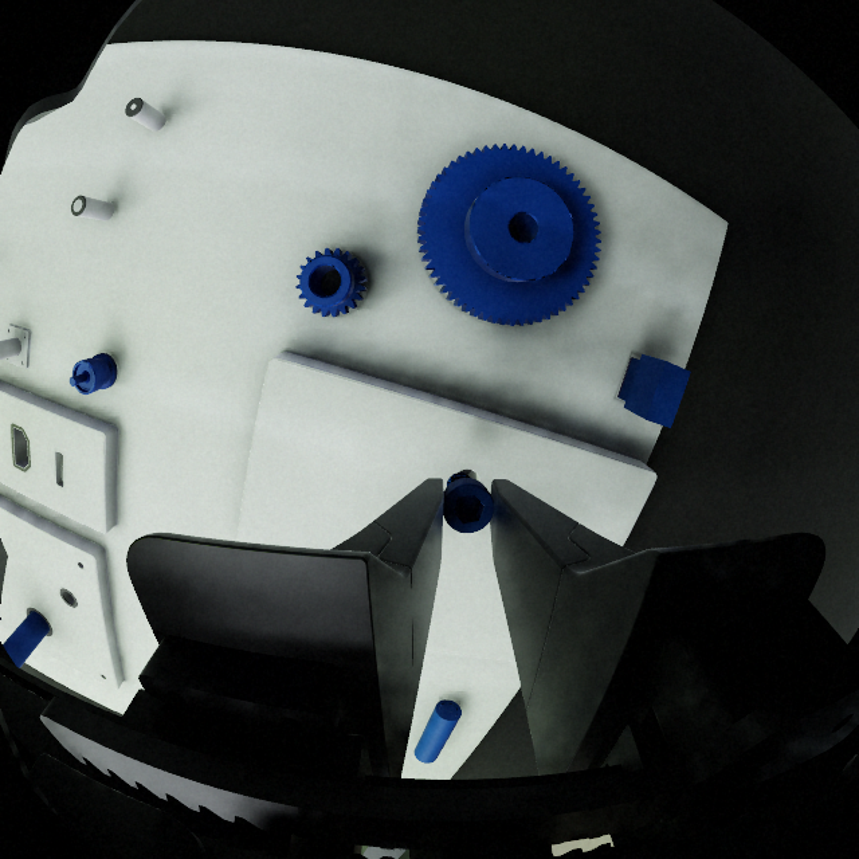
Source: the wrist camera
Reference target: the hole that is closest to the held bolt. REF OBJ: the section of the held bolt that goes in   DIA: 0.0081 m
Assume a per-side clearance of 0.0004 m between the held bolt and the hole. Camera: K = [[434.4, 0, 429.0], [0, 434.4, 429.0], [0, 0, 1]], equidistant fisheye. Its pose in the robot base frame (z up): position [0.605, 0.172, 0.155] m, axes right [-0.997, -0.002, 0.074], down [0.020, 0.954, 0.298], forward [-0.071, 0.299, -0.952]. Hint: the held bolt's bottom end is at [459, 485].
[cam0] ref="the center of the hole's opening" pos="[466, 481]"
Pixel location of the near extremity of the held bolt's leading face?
[455, 472]

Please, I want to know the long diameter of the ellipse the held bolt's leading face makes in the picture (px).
27

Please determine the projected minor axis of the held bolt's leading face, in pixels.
26

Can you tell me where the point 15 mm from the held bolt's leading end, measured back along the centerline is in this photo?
[463, 496]

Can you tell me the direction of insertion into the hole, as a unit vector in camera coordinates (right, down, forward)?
[-0.07, -0.30, 0.95]

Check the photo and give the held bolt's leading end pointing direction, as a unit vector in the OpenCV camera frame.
[-0.01, -0.08, 1.00]

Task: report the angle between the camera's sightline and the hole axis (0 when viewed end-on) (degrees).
26

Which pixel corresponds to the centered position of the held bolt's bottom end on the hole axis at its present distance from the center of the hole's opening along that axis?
[474, 502]

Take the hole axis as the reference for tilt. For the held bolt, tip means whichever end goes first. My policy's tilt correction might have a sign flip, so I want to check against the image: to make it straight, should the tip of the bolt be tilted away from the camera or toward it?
The tip should be tilted toward the camera.

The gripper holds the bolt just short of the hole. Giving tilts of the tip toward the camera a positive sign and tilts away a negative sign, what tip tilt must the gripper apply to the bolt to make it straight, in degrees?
+13°

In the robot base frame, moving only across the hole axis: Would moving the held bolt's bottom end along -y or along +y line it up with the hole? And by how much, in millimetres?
6.1 mm +y

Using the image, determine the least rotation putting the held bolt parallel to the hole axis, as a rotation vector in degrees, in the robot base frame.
[-13, -4, 0]

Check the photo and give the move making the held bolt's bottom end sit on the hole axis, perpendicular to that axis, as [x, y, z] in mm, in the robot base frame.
[-4.8, 6.1, 0.0]

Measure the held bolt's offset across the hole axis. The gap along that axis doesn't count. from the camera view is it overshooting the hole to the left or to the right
to the left

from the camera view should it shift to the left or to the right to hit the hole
to the right

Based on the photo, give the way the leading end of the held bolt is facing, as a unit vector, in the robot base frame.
[-0.06, 0.22, -0.97]

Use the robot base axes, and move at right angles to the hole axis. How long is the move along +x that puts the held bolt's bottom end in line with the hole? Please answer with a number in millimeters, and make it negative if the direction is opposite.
-4.8

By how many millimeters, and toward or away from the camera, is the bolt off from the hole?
7.3 mm toward the camera.

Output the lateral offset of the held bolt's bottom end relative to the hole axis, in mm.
7.7
